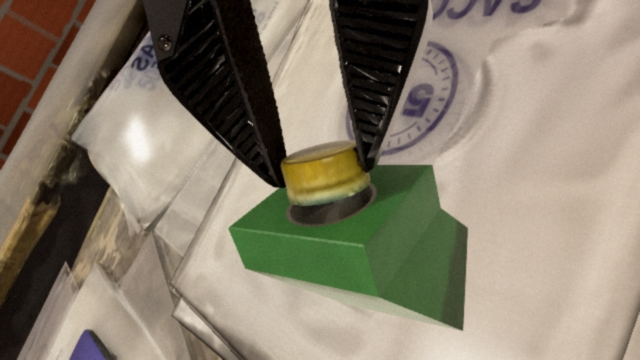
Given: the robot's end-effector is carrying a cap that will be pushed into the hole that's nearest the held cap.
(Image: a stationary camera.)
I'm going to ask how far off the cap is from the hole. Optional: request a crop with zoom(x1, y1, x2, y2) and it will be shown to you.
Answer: zoom(260, 130, 410, 280)
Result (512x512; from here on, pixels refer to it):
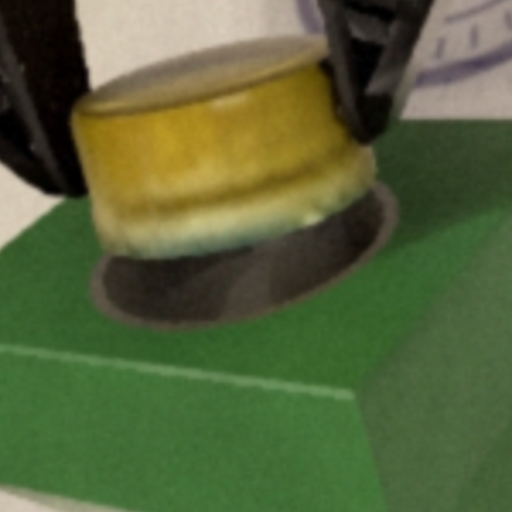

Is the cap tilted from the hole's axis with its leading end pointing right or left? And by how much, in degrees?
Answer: 3 degrees left

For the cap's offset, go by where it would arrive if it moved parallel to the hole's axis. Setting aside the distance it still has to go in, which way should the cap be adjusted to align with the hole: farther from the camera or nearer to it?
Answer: Nearer

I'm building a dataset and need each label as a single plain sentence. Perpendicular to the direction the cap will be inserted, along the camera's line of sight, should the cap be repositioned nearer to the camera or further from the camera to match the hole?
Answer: It should be repositioned nearer to the camera.

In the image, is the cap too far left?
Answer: No

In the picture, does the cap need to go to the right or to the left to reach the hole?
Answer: It needs to go to the left.

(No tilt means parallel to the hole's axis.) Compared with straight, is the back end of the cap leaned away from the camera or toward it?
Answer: Away from the camera

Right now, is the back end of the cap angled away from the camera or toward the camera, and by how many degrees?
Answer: Away from the camera, 8 degrees

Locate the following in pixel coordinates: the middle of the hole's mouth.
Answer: [241, 242]

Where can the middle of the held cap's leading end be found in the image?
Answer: [237, 204]

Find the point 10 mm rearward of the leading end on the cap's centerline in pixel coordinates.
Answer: [213, 108]

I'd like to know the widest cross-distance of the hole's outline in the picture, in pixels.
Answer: 293

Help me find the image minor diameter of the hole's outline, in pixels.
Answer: 127

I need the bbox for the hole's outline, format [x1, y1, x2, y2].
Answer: [102, 174, 384, 322]

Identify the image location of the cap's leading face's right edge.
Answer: [375, 168]

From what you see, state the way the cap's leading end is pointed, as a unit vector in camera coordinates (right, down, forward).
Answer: [0.24, 0.94, 0.24]

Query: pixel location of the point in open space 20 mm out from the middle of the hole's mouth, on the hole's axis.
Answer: [185, 58]

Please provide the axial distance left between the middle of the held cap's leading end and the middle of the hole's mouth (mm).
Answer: 3.4

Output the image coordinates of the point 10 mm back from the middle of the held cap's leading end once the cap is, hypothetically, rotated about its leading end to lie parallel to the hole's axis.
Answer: [209, 113]

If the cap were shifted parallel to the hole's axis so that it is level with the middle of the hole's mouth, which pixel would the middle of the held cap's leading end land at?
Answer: [246, 234]
